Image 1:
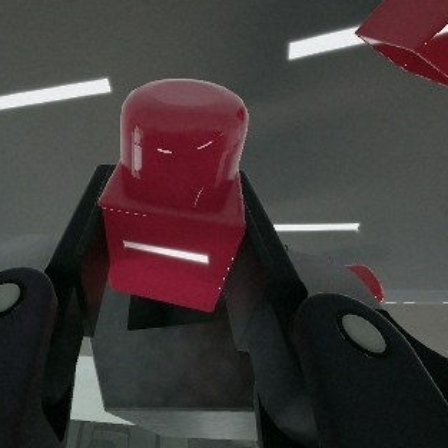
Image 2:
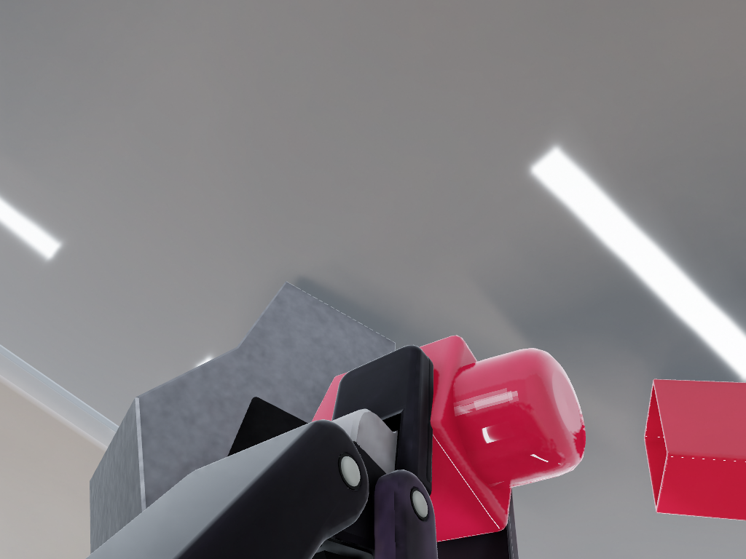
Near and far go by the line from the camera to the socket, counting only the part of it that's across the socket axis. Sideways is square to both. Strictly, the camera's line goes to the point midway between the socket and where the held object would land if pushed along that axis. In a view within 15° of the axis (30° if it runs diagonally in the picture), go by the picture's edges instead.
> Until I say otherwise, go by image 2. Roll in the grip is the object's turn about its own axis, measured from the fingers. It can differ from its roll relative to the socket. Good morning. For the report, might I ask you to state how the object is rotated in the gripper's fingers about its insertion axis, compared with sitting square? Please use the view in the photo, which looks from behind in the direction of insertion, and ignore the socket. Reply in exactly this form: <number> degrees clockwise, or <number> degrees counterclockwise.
8 degrees clockwise
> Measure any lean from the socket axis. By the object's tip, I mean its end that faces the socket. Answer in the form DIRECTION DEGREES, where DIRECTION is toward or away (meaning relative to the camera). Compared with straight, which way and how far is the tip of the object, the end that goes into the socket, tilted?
toward 11
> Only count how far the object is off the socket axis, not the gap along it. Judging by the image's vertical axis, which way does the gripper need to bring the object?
Up
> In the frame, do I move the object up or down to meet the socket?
up
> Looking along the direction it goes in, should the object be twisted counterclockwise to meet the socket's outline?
Yes.
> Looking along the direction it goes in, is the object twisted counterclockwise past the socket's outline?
No.
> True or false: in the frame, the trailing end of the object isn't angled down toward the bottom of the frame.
False
